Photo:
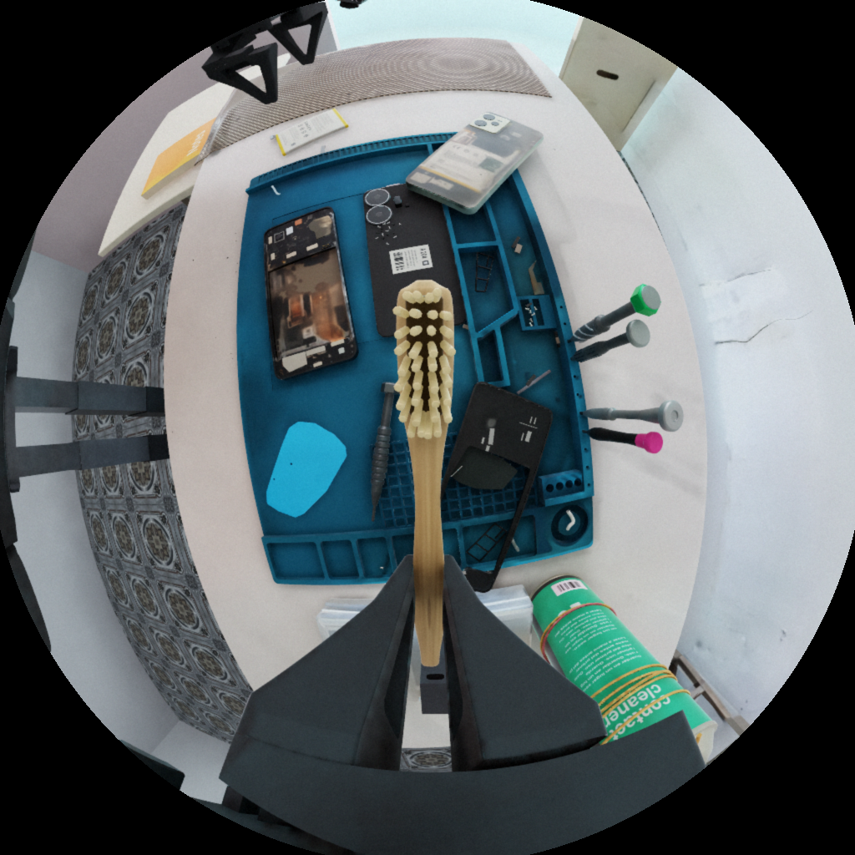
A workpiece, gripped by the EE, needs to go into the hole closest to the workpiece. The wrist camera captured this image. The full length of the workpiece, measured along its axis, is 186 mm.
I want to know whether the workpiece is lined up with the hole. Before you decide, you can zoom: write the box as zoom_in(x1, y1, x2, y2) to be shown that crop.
zoom_in(370, 590, 490, 710)
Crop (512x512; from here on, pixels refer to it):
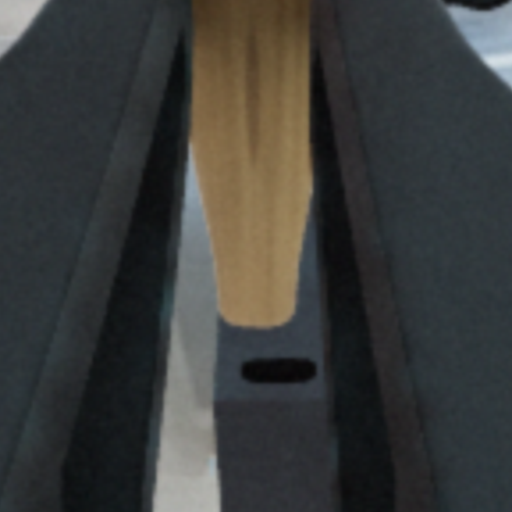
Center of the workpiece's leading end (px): (257, 319)
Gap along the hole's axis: 21.9 mm
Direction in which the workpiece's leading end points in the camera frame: [0.01, 0.89, 0.45]
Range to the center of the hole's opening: 21.7 cm
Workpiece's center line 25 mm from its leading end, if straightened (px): (252, 192)
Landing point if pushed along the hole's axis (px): (260, 413)
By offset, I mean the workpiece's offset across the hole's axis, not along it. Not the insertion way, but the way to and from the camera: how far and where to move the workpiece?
9.1 mm farther from the camera
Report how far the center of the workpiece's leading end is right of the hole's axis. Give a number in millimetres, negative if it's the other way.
-2.8
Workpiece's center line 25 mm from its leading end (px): (256, 259)
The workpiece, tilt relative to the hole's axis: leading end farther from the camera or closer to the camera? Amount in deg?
26 deg farther
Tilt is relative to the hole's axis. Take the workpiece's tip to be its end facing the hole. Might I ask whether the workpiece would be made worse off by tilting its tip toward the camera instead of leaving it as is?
No
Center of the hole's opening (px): (278, 370)
